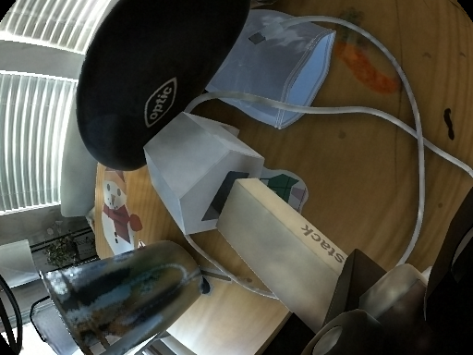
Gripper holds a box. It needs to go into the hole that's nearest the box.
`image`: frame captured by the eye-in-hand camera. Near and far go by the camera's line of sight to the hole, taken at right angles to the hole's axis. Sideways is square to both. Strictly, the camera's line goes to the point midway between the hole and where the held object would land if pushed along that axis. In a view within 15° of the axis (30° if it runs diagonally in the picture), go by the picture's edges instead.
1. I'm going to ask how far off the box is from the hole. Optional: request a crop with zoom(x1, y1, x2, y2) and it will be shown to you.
zoom(130, 120, 360, 350)
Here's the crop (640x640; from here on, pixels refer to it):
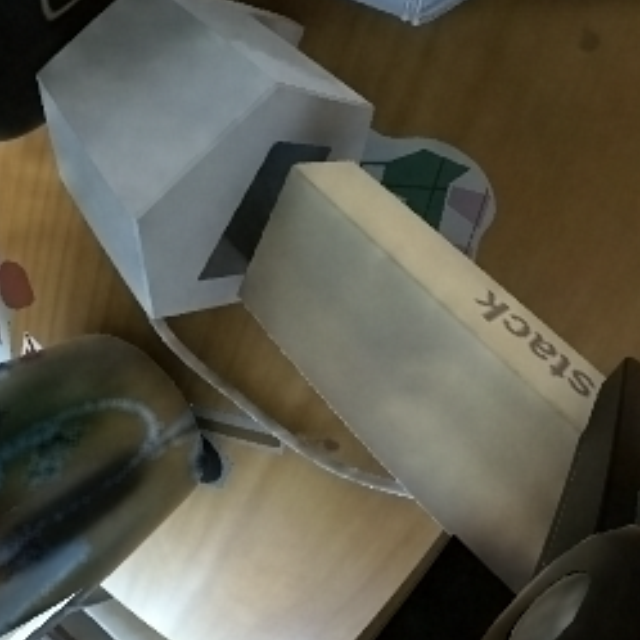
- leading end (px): (292, 228)
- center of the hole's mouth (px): (264, 214)
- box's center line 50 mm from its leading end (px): (545, 478)
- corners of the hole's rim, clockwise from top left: (275, 140), (333, 147), (257, 271), (196, 281)
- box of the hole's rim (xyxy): [196, 140, 333, 281]
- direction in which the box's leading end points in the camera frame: [-0.60, -0.54, 0.59]
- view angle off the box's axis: 59 deg
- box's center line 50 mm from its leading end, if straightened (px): (543, 473)
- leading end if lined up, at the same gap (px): (284, 235)
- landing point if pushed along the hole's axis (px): (272, 208)

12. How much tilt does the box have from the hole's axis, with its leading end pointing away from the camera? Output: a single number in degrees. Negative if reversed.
5

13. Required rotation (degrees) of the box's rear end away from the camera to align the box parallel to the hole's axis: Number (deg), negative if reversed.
5

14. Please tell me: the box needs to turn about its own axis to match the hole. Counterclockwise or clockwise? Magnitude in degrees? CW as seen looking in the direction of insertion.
clockwise, 8 deg

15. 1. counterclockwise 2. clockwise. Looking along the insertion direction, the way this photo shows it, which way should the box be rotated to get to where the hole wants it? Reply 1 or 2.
2

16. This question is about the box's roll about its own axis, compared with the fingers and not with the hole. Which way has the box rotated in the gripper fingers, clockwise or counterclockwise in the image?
Counterclockwise

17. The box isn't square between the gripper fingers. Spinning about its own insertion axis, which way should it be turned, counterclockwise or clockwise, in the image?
clockwise
